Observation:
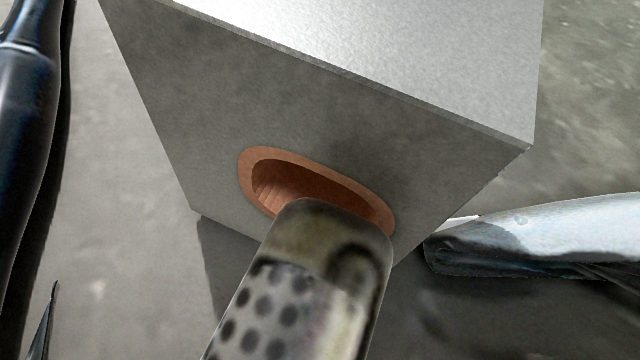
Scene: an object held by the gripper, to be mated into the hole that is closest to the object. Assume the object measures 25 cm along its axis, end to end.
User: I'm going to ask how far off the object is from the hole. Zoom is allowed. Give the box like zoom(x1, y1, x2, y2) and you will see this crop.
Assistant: zoom(220, 20, 560, 360)
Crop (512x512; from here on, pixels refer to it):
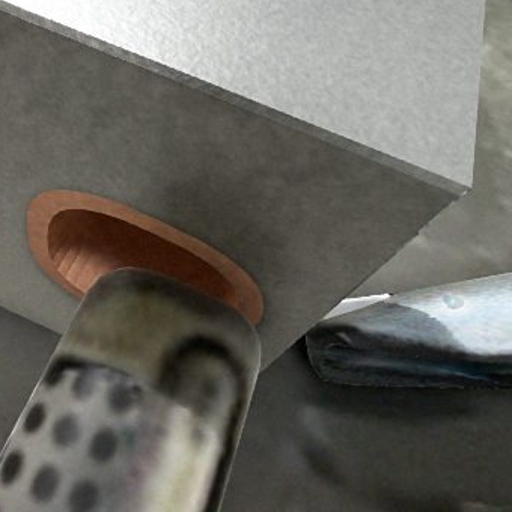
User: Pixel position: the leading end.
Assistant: [178, 312]
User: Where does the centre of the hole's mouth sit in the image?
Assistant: [136, 280]
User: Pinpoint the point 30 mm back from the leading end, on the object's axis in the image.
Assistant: [111, 471]
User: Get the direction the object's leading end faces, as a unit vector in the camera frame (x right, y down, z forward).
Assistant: [0.38, -0.76, 0.52]
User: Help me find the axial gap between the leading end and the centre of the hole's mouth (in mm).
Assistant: 2 mm
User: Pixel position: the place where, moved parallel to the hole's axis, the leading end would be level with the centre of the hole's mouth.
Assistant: [181, 304]
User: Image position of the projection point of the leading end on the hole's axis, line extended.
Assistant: [132, 287]
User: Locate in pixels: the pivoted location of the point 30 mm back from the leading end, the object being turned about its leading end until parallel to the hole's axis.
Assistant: [110, 470]
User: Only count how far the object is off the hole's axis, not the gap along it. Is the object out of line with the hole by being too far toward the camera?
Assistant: No
